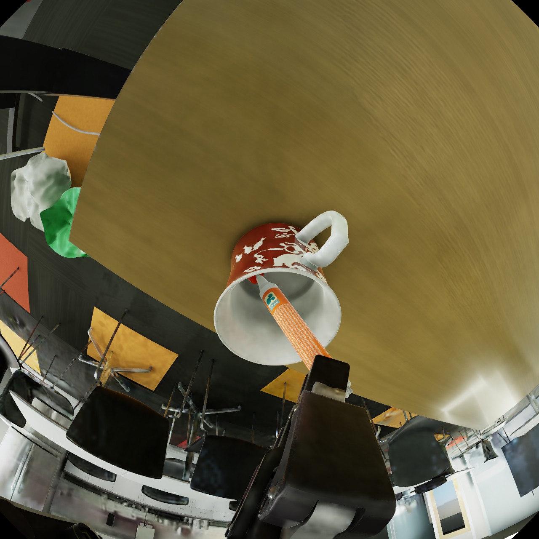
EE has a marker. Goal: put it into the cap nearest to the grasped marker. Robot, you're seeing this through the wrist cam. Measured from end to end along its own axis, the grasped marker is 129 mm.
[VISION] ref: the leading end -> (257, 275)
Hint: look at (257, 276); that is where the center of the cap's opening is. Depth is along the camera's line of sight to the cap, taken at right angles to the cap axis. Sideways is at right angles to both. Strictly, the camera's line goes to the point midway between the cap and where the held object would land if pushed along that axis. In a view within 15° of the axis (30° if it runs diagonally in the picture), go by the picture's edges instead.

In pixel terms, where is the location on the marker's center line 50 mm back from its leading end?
(282, 311)
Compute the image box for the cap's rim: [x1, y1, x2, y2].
[251, 270, 262, 282]
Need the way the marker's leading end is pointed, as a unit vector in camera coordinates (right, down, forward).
[-0.42, -0.53, 0.74]
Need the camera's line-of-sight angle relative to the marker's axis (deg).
42 degrees
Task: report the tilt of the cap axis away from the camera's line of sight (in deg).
50 degrees
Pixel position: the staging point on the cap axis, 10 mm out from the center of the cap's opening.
(264, 282)
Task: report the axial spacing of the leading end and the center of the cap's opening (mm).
3 mm
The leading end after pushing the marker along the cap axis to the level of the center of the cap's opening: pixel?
(255, 273)
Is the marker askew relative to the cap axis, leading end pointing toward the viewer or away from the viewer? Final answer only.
away
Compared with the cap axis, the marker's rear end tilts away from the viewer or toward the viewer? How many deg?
toward, 9 degrees
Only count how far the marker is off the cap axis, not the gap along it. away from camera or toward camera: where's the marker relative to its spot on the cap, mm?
toward camera, 4 mm
